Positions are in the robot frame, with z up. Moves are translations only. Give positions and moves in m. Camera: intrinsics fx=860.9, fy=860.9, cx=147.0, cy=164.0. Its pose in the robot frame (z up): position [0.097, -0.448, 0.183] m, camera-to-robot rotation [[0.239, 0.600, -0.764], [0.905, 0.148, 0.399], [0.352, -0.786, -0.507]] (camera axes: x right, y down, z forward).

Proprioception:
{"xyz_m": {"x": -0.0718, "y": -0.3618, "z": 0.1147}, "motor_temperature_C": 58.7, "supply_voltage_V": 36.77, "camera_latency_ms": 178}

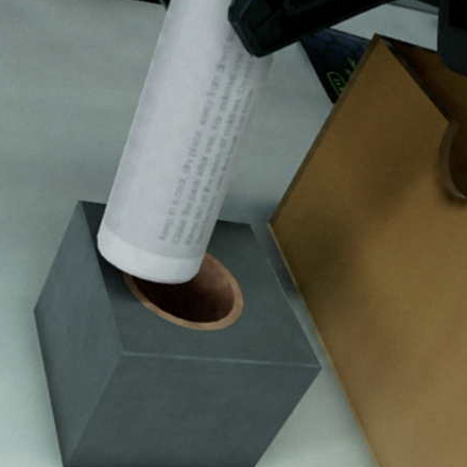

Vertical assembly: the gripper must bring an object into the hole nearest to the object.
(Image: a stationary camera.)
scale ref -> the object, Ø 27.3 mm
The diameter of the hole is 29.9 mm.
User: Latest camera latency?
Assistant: 178 ms
